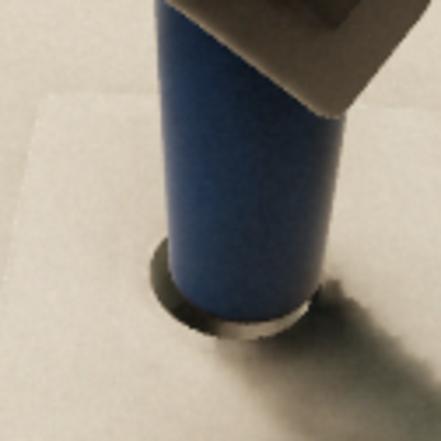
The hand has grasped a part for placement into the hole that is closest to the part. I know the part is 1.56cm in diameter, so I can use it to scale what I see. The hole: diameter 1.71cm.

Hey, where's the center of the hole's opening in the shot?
(232, 273)
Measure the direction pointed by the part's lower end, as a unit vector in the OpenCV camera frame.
[-0.03, 0.56, 0.83]
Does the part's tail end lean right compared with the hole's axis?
no
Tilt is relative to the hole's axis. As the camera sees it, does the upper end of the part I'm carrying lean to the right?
No
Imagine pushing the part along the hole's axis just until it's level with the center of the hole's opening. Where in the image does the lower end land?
(243, 281)
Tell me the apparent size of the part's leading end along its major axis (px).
153 px
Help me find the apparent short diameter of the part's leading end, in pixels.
120 px
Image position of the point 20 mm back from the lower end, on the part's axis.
(253, 116)
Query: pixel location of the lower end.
(246, 263)
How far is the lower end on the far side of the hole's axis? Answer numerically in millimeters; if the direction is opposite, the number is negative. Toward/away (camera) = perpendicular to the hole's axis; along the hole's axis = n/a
-0.9
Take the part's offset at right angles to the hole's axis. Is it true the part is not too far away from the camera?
Yes
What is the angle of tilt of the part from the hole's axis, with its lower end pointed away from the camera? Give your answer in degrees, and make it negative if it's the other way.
4.8
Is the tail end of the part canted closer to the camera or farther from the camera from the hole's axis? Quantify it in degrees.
closer, 4.8°
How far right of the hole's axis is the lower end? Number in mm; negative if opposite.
1.2
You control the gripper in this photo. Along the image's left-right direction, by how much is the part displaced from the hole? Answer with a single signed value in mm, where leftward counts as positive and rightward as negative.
-1.2 mm
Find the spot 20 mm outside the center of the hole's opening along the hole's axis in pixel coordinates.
(251, 122)
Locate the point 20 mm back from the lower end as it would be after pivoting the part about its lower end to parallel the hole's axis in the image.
(268, 106)
